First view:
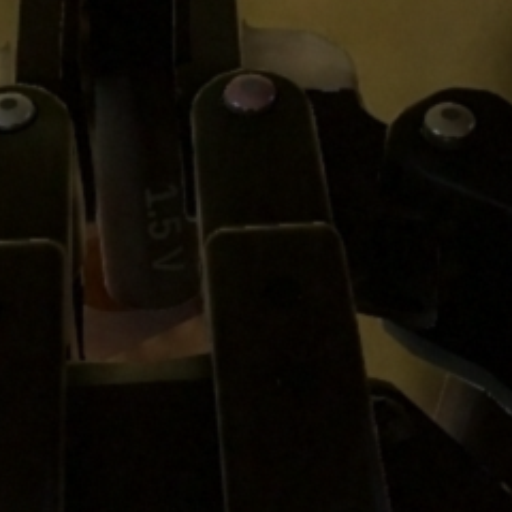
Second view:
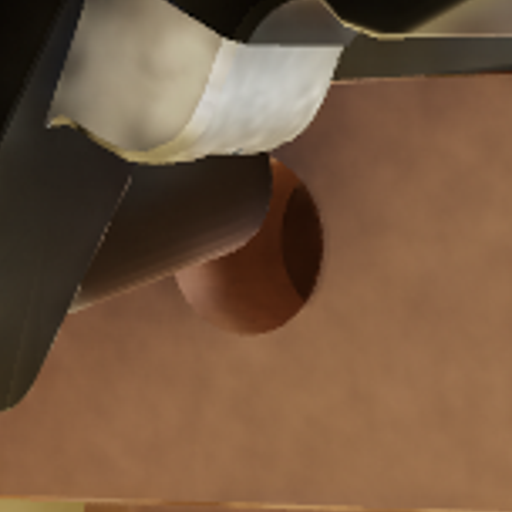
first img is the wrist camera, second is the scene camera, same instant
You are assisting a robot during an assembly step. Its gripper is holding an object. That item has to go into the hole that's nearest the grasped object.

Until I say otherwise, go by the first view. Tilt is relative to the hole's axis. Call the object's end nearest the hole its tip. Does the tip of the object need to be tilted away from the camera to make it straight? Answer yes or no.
yes

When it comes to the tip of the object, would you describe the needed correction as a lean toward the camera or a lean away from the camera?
Away

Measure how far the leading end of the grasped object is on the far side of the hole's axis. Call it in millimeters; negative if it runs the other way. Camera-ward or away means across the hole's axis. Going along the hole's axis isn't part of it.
-3.9
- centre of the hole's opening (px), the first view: (116, 272)
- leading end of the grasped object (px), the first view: (157, 289)
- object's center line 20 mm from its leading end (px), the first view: (146, 167)
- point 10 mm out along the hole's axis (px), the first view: (117, 220)
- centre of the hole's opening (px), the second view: (245, 243)
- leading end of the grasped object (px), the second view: (212, 167)
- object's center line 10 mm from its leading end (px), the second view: (145, 190)
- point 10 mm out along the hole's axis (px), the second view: (176, 246)
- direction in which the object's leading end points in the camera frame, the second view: [0.59, -0.23, 0.77]
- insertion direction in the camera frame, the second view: [0.61, -0.05, 0.79]
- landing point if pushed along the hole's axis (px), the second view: (218, 167)
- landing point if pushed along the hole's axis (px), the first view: (157, 293)
